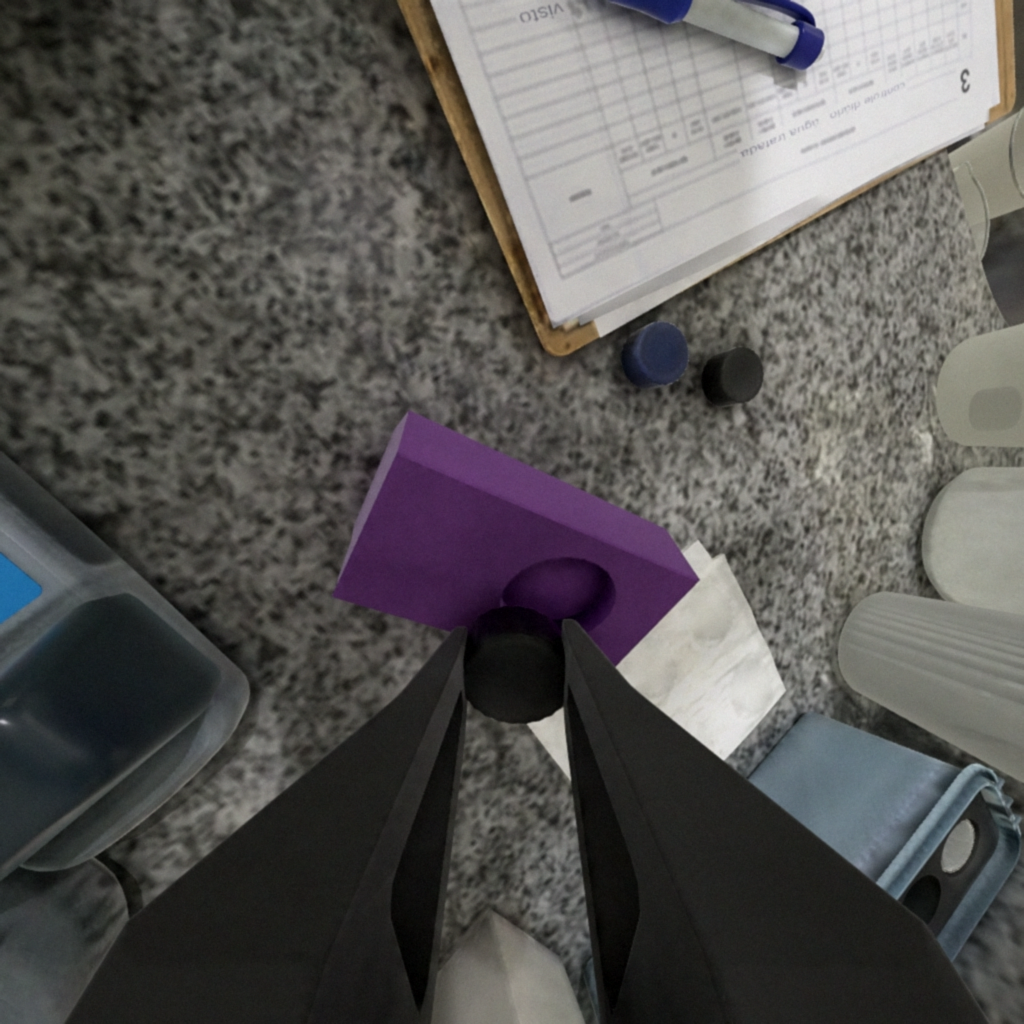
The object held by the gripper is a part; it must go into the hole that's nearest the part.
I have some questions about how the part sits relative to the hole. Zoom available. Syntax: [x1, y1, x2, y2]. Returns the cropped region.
[320, 500, 630, 810]
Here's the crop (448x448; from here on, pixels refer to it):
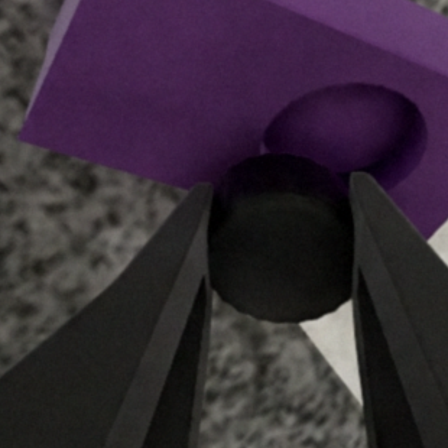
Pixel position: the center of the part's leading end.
[280, 213]
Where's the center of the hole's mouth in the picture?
[344, 147]
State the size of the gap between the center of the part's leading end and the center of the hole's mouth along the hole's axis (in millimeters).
7.7 mm
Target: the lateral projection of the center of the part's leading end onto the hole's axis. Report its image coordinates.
[353, 179]
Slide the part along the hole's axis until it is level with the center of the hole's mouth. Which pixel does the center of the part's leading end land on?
[276, 181]
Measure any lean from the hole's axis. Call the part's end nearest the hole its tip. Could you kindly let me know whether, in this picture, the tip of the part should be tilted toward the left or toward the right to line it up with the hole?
The tip should be tilted toward the left.
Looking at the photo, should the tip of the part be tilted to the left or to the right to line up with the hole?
To the left.
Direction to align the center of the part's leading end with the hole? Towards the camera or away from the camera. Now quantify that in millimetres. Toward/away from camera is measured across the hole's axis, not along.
towards, 5.5 mm
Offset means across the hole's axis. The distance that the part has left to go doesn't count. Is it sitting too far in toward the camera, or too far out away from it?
Too far out away from it
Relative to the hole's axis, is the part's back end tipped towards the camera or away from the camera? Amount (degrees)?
towards, 14°
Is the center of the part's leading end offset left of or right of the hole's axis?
left
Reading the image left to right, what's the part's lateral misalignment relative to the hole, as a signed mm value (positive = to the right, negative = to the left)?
-13.7 mm
